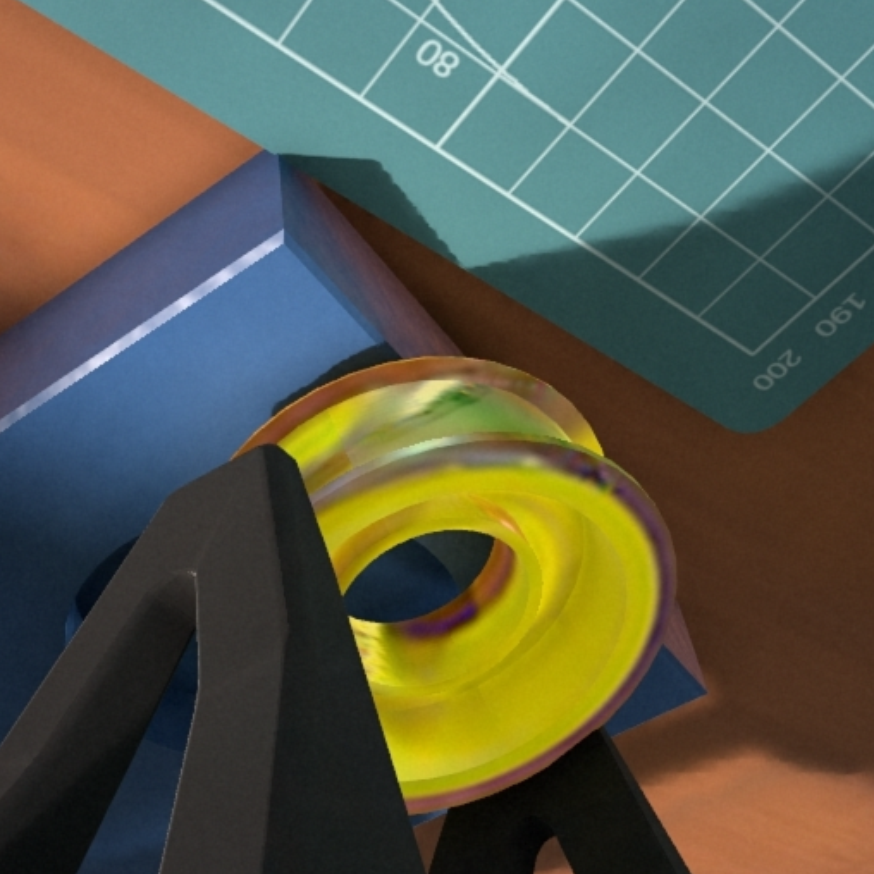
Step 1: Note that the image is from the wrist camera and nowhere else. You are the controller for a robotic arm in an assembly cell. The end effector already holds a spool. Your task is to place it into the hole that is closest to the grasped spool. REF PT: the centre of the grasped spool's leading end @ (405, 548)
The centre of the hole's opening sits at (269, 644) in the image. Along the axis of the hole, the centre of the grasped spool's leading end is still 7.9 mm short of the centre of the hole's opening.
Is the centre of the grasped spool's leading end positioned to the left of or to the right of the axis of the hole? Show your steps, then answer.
Leading end at (405, 548), hole at (269, 644)
Gap along the axis ≈ 7.9 mm
Pushed straight in, it lands at (397, 499)
Its miss has a component of 140.5 px right
Scale that way ≈ 8.25 px/mm
Offset = 140.5 / 8.25 = 17.0 mm
Final answer: right

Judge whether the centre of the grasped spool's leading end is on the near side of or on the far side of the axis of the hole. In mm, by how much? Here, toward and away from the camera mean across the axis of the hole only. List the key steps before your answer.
Leading end at (405, 548), hole at (269, 644)
Gap along the axis ≈ 7.9 mm
Pushed straight in, it lands at (397, 499)
Its miss has a component of 133.5 px to the near side
Scale that way ≈ 5.56 px/mm
Offset = 133.5 / 5.56 = 24.0 mm
Final answer: near side, 24.0 mm

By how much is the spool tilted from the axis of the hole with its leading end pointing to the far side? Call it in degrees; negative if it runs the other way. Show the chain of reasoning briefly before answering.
Leading end at (405, 548)
10 mm back along its center line: (432, 606)
If it were straight, that would be at (415, 617)
The difference has a component of 7.9 px to the near side
At about 6.2 px/mm, that's 7.9 / 6.2 = 1.3 mm
Its rear end leans asin(1.3 / 10) = 7° that way, so its leading end points to the far side
Final answer: 7
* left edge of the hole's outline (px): (68, 663)
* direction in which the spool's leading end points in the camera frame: [-0.26, -0.56, 0.78]
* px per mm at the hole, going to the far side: 5.0
